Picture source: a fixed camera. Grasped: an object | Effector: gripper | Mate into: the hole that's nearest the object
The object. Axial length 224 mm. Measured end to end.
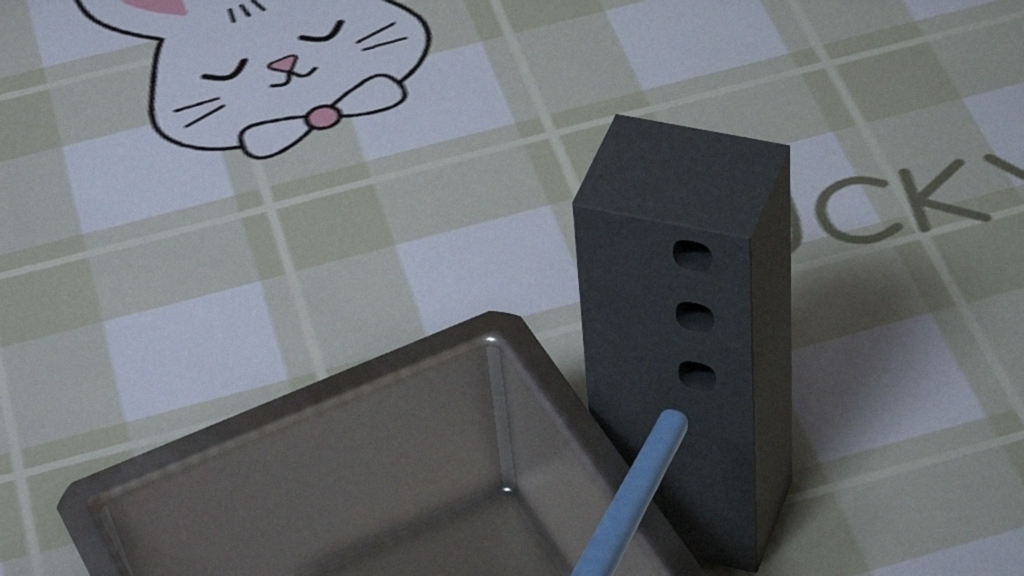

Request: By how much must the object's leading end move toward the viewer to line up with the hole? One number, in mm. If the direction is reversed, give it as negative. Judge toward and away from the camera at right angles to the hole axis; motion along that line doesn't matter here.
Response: -2
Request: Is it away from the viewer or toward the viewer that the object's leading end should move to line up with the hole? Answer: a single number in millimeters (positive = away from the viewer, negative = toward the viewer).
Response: 2
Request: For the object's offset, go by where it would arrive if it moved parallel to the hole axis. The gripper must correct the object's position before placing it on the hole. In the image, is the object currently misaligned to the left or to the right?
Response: To the right
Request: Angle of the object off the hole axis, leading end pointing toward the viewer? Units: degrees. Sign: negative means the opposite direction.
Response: -3
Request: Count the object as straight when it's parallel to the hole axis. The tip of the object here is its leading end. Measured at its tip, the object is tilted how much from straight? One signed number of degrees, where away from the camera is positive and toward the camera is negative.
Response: +3°
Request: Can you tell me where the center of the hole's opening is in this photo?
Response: [695, 317]
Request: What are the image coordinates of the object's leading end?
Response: [676, 417]
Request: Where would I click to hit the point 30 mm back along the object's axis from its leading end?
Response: [613, 535]
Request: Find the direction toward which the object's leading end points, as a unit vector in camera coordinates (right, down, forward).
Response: [0.38, -0.61, 0.69]
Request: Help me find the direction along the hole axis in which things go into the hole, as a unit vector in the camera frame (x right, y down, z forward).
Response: [0.34, -0.68, 0.65]
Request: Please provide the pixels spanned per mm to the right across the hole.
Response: 5.7
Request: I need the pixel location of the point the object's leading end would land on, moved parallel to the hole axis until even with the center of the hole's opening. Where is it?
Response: [717, 320]
